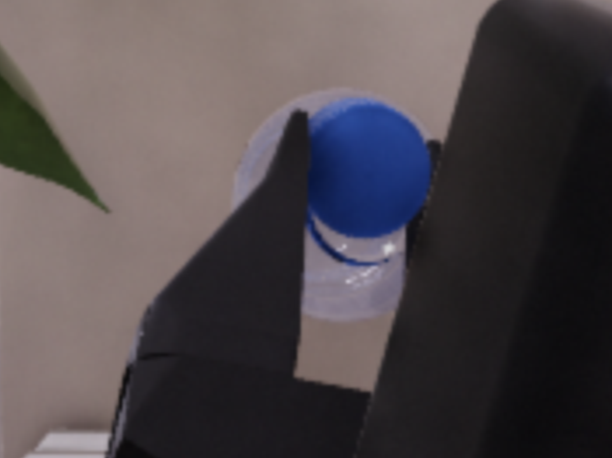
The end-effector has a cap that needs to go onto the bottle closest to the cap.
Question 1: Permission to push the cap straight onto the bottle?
No. Swing the cap's back end 3° to the left and 9° toward the top of the picture, pivoting on its leading end. Shift the cap 3.9 mm to the right and 8.9 mm toward the bottom of the picture. Then guide it straight on.
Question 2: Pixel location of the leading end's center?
[356, 163]
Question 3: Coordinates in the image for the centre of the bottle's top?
[369, 203]
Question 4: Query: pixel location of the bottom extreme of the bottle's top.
[370, 262]
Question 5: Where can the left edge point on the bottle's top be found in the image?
[314, 203]
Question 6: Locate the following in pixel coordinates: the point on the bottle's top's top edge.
[368, 147]
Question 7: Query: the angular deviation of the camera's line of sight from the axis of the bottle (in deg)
8
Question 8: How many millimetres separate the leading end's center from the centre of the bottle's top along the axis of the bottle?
Can't tell exactly when looking along the axis: about 0 to 16 mm. A look from the side would settle it.
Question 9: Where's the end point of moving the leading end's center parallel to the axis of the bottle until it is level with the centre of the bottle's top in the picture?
[352, 164]
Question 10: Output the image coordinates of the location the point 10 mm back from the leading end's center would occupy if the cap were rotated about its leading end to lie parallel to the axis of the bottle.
[362, 161]
